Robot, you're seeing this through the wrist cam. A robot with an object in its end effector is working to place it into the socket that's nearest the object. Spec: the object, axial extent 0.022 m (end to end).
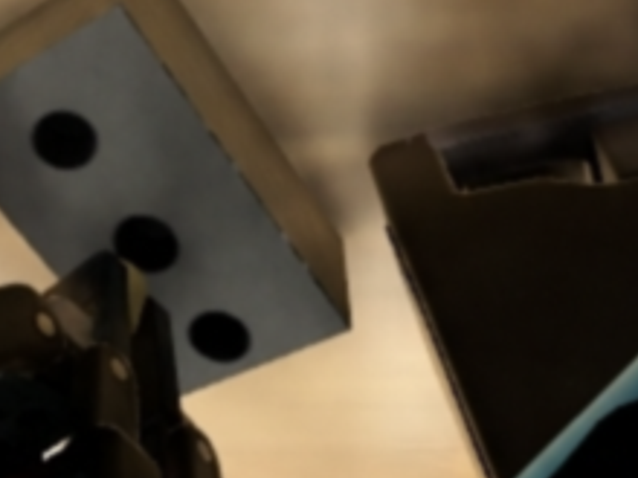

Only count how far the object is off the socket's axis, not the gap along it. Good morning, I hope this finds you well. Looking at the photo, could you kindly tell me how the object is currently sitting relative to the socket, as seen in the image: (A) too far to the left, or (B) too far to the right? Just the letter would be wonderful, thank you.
A
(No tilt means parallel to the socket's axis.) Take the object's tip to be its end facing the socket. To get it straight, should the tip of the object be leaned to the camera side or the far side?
Lean it 7° to the far side.
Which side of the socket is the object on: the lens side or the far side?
the far side
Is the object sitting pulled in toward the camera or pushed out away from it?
Pushed out away from the camera, 5.7 mm.
